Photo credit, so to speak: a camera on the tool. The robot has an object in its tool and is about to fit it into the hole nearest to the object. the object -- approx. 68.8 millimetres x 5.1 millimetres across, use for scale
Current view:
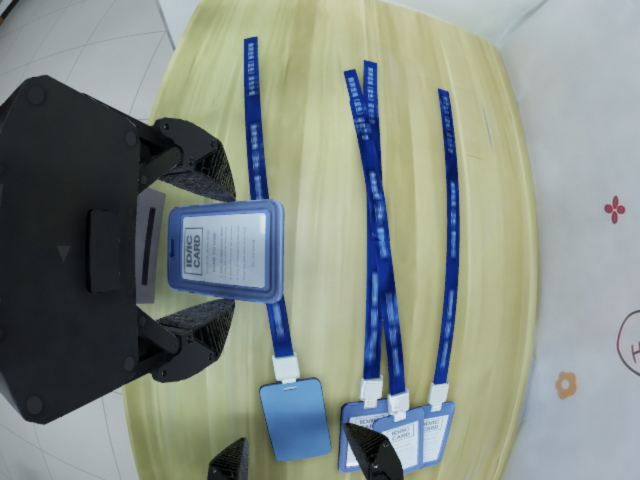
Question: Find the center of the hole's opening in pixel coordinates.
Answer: (147, 245)
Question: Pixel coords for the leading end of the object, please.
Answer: (168, 248)
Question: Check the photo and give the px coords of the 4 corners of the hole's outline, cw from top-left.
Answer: (150, 206), (155, 207), (147, 285), (141, 285)
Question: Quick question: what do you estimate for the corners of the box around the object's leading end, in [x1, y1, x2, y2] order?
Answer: [166, 212, 172, 283]
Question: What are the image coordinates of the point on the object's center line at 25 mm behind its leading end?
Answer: (188, 248)
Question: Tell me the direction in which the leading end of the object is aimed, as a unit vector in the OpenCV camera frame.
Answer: [-0.94, -0.01, 0.33]
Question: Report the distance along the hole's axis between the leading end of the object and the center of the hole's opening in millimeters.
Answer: 21.2 mm
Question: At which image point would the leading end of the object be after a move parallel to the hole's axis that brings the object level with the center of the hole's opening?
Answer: (155, 247)
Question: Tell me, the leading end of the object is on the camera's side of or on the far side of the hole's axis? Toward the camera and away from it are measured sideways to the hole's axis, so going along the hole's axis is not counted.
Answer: far side
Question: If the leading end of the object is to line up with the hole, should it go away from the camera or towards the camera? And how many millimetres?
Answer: 8.9 mm towards
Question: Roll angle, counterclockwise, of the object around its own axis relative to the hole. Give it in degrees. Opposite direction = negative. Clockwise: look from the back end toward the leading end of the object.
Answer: 7
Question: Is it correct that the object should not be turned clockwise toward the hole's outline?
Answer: No
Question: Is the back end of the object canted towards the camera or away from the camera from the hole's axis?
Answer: away
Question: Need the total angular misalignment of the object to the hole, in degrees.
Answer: 4
